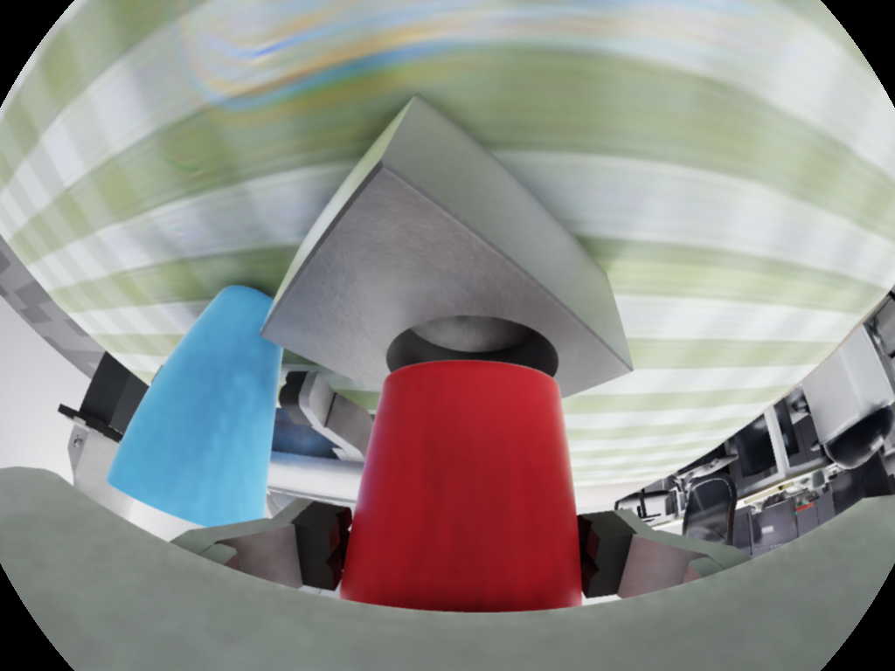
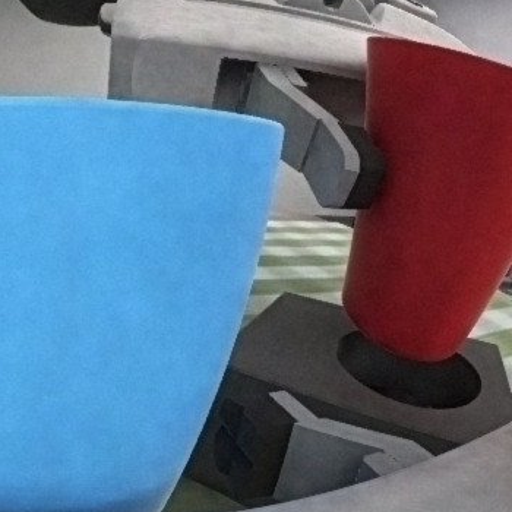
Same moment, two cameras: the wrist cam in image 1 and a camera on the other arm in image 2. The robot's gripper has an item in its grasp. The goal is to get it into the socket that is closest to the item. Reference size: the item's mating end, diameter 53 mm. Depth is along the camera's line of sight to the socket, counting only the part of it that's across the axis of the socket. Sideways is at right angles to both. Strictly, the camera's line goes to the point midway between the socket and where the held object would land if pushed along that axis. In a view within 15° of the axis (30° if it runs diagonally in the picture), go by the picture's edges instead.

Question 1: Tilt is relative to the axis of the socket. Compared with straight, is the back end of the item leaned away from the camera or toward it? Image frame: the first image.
Away from the camera

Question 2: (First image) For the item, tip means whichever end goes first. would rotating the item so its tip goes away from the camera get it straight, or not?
yes

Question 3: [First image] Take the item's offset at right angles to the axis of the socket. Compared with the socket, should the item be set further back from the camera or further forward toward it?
Further back

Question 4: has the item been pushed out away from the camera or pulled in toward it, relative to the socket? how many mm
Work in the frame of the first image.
pulled in toward the camera, 10.6 mm
